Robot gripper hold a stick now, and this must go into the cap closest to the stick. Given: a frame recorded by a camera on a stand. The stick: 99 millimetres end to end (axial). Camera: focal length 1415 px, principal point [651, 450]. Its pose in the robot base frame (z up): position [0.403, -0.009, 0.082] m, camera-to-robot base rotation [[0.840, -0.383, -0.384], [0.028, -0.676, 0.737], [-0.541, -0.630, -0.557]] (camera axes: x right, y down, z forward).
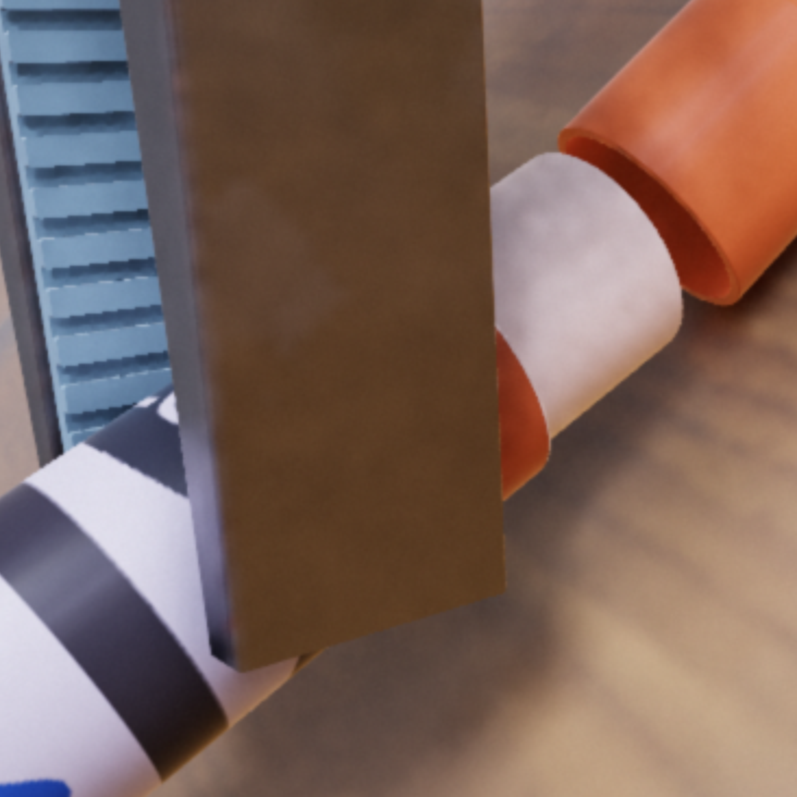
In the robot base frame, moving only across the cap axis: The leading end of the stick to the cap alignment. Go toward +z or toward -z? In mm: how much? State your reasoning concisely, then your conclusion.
Move to the right ≈ 1.2 mm, along [0.30, -0.36, -0.89]
Move further from the camera ≈ 7.4 mm, along [-0.57, 0.68, -0.46]
z: 1.2 × -0.89 + 7.4 × -0.46 = -4.5 mm
So: 4.5 mm -z
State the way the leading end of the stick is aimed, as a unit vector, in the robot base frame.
[0.61, 0.75, -0.25]
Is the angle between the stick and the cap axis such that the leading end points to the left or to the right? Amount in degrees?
8 deg right
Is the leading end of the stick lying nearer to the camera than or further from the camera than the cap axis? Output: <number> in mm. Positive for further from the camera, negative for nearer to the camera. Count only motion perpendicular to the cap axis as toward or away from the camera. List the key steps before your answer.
Leading end at [598, 253], cap at [647, 219]
Gap along the axis ≈ 8.3 mm
Pushed straight in, it lands at [653, 196]
Its miss has a component of 21.3 px nearer to the camera
Scale that way ≈ 2.86 px/mm
Offset = 21.3 / 2.86 = 7.4 mm
So: -7.4
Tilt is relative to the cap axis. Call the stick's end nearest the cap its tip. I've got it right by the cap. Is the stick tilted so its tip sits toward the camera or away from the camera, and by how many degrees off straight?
Tip away from the camera, 16°
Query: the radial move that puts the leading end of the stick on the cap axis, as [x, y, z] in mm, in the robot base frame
[-3.9, 4.6, -4.5]
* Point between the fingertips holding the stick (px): [262, 538]
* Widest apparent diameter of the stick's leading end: 228 px
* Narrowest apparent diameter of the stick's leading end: 115 px
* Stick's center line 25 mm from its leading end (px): [412, 393]
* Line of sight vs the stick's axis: 60 deg
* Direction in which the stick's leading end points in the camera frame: [0.67, -0.58, 0.45]
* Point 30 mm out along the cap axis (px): [454, 422]
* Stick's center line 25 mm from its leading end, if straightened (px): [427, 433]
